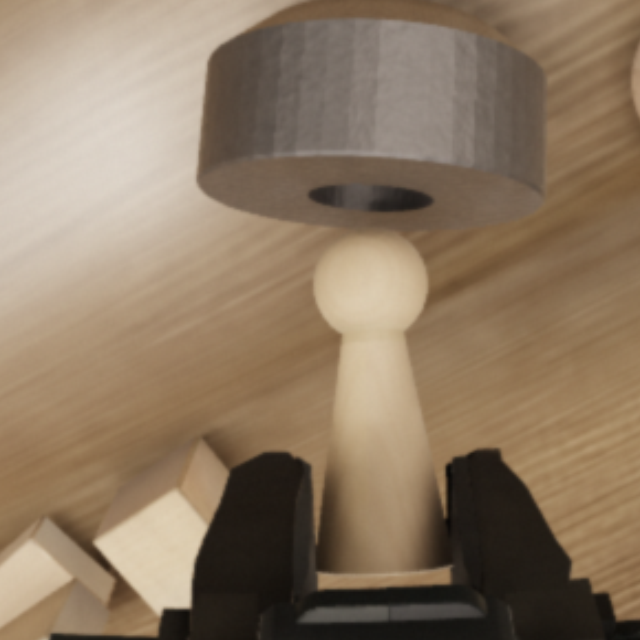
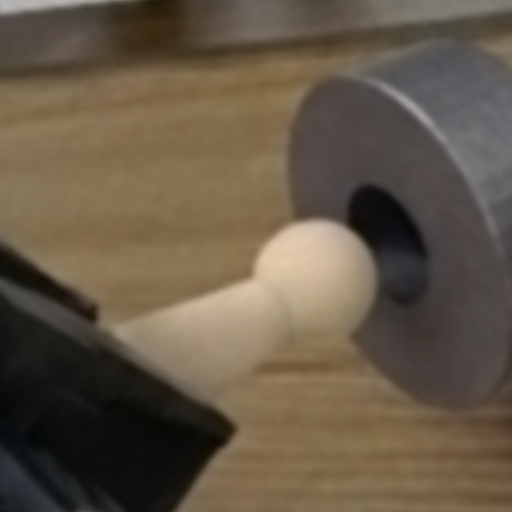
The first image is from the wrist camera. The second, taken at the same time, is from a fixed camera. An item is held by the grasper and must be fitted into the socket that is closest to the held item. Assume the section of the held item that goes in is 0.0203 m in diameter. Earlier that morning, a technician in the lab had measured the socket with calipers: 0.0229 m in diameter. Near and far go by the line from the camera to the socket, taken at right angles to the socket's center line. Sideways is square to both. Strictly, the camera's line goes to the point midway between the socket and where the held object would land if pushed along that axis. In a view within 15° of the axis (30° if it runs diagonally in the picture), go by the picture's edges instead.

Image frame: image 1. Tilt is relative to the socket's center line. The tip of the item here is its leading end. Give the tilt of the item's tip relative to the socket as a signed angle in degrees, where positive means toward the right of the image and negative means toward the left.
-5.5°

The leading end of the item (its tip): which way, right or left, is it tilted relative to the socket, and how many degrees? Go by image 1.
Left, 5.5°
